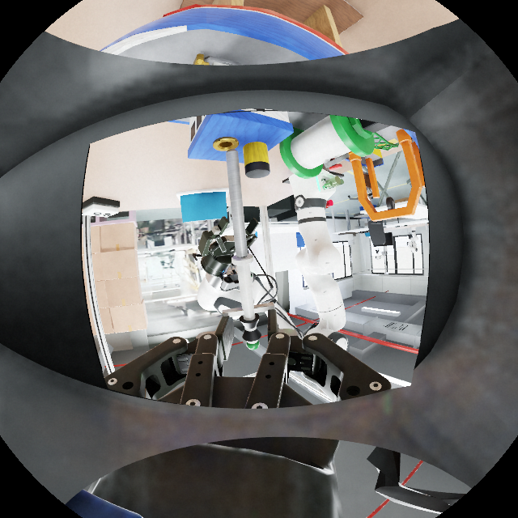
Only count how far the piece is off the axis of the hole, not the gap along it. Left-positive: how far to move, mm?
3.5 mm

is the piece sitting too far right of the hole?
yes

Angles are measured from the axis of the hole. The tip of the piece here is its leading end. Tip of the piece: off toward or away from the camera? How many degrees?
Toward, 15.7°

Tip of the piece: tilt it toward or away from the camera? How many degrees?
Away, 15.7°

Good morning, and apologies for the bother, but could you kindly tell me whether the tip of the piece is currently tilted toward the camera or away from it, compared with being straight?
Toward
